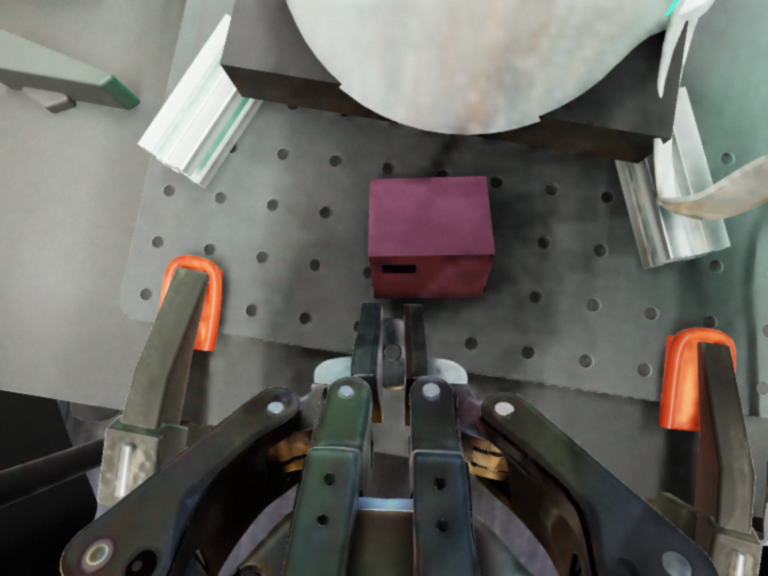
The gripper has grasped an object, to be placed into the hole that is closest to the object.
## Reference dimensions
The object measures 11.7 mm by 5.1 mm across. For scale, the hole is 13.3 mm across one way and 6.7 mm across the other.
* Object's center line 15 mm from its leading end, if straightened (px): (392, 357)
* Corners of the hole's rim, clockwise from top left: (381, 265), (416, 264), (416, 273), (382, 273)
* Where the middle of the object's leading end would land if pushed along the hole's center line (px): (392, 273)

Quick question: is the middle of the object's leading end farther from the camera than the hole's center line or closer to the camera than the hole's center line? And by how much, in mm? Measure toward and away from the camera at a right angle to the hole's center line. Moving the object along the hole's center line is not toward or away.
3.1 mm farther

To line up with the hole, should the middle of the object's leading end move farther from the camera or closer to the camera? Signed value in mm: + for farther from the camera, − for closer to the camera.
-3.1
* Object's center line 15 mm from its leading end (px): (392, 359)
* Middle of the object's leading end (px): (392, 319)
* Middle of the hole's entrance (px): (398, 269)

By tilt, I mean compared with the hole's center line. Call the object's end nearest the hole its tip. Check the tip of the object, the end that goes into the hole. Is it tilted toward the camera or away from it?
Toward the camera

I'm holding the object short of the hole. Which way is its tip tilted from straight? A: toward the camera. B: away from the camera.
A

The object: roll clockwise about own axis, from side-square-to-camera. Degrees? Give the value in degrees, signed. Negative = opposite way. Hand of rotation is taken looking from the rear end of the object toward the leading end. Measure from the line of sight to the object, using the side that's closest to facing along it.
-1
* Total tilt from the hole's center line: 8°
